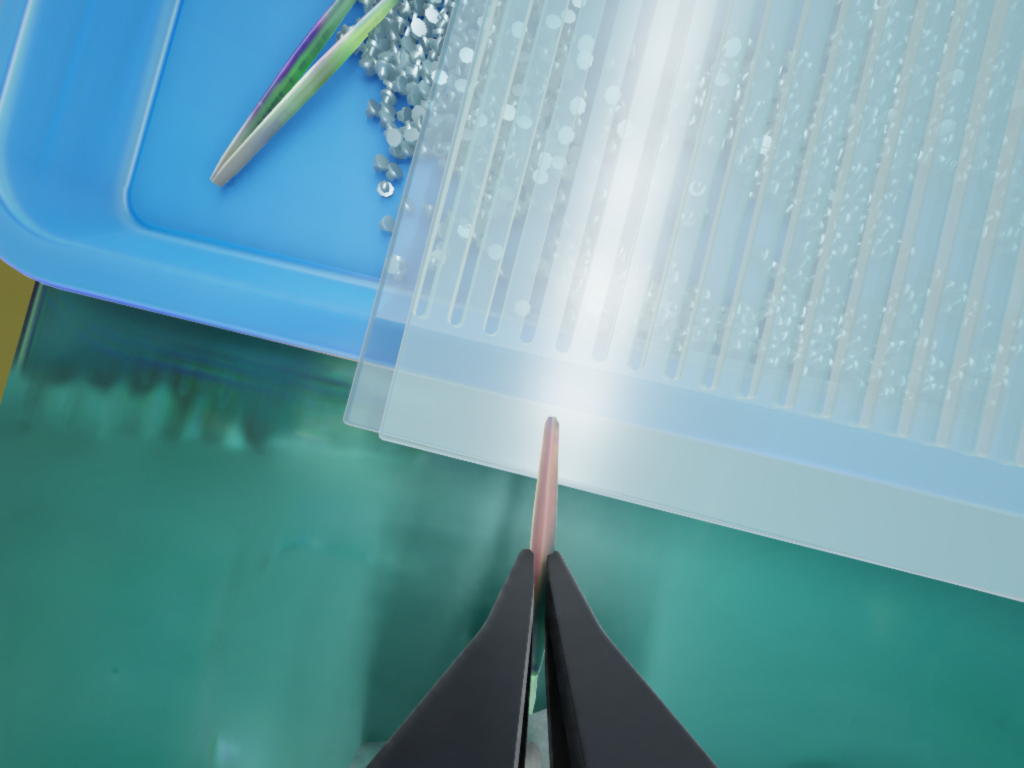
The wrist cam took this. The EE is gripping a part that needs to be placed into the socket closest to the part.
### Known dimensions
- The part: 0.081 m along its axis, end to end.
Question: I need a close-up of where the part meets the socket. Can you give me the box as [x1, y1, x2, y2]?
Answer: [400, 578, 590, 768]
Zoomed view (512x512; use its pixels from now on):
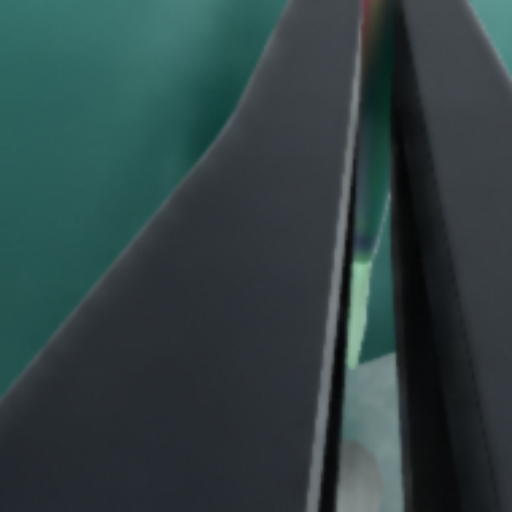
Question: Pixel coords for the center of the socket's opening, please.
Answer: (344, 482)
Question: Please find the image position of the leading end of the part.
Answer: (351, 364)
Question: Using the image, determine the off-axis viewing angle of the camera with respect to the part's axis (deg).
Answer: 42
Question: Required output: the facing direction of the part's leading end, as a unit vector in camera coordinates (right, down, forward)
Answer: [-0.06, 0.99, 0.16]
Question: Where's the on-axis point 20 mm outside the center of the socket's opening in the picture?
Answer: (356, 335)
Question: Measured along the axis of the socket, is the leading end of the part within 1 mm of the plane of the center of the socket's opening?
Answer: no
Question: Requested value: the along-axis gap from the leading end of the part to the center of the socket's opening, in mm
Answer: 12
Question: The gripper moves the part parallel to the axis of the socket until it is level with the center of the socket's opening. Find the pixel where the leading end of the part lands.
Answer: (344, 446)
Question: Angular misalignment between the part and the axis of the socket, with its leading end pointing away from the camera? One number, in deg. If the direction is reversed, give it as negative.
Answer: -8
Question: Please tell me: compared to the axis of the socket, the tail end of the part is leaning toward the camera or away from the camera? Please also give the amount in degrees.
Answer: 8 degrees away
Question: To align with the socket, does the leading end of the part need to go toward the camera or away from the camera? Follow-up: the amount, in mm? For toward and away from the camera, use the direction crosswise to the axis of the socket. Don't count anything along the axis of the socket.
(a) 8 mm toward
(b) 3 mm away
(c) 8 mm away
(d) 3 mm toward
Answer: d
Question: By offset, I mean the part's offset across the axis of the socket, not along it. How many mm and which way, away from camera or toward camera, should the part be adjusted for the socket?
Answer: 3 mm toward the camera.
